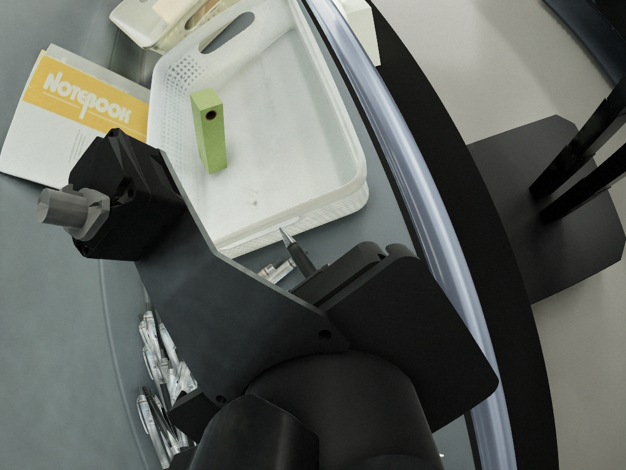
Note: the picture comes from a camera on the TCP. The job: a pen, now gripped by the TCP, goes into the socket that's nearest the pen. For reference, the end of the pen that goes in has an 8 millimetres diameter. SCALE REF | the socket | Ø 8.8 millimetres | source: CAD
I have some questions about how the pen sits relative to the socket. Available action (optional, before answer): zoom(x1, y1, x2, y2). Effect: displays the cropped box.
zoom(140, 90, 370, 320)
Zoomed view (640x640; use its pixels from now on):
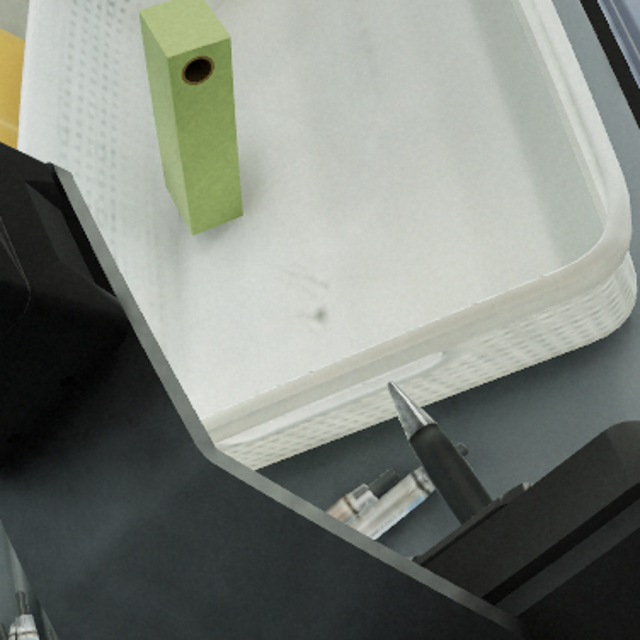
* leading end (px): [389, 383]
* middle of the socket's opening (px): [197, 70]
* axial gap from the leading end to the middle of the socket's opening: 124 mm
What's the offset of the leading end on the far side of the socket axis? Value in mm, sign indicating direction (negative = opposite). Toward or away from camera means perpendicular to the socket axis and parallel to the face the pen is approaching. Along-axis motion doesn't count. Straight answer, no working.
+2
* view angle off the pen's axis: 66 degrees
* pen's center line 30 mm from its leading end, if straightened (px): [458, 485]
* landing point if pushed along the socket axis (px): [192, 79]
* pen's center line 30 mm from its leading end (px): [458, 486]
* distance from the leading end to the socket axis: 3 mm
